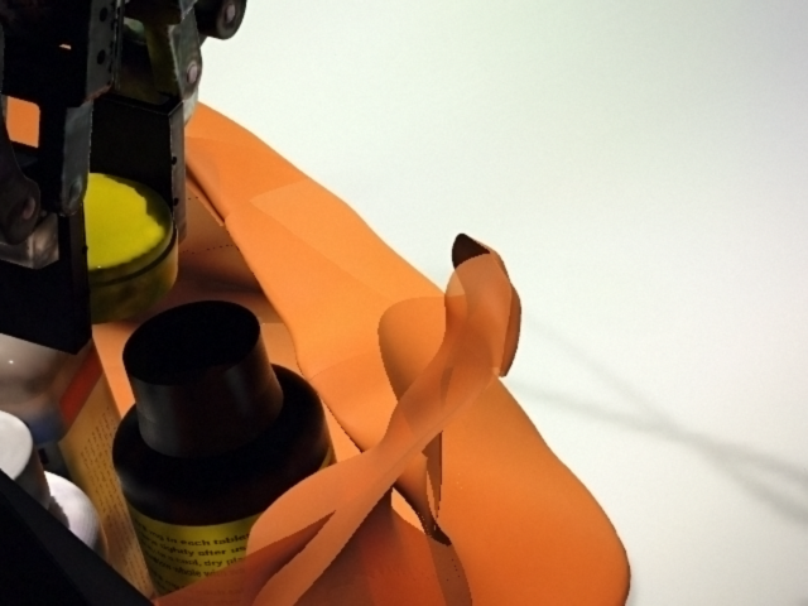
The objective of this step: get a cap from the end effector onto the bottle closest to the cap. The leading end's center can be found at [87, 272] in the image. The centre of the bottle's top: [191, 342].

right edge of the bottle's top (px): [259, 321]
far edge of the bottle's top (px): [178, 305]
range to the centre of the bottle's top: 59.4 cm
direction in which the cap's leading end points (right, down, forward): [0.00, 0.81, 0.58]
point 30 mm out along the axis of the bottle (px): [158, 231]
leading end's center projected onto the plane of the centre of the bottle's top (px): [107, 335]

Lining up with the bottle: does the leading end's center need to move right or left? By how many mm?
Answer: right, 17 mm

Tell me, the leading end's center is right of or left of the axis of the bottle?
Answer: left

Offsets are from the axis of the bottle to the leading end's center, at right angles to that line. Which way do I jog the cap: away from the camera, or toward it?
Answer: toward

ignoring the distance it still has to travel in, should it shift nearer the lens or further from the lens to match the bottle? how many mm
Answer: nearer the lens, 12 mm

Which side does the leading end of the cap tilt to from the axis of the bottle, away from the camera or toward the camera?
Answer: away

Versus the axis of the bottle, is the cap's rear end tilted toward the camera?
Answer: yes
